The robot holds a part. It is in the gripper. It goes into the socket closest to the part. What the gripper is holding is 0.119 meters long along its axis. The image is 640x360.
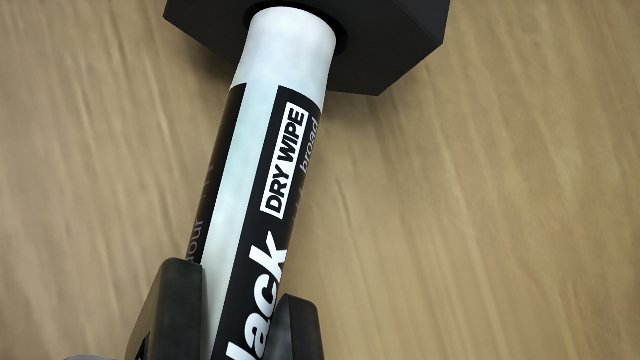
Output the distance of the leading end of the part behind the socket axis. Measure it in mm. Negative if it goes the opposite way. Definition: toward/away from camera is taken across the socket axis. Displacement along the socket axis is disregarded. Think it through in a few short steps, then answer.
Leading end at (293, 31), socket at (295, 31)
Gap along the axis ≈ 3.7 mm
Pushed straight in, it lands at (297, 17)
Its miss has a component of 14.7 px toward the viewer
Scale that way ≈ 2.31 px/mm
Offset = 14.7 / 2.31 = 6.4 mm
Answer: -6.4
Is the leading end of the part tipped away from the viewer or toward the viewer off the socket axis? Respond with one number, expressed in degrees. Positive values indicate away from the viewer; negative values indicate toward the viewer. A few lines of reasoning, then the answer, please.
If it were straight, the part would be seen about 61° from end-on
It's seen about 58° from end-on
Its back end leans 61 - 58 = 3° toward the viewer, so its leading end points away from the viewer
Answer: 3
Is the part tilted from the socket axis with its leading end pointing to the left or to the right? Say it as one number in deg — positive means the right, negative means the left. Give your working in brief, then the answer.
Leading end at (293, 31)
50 mm back along its center line: (237, 255)
If it were straight, that would be at (236, 258)
The difference has a component of 0.3 px to the right
At about 5.33 px/mm, that's 0.3 / 5.33 = 0.1 mm
Its back end leans asin(0.1 / 50) = 0° that way
Answer: 0
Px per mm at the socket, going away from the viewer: 2.2
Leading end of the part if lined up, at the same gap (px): (291, 46)
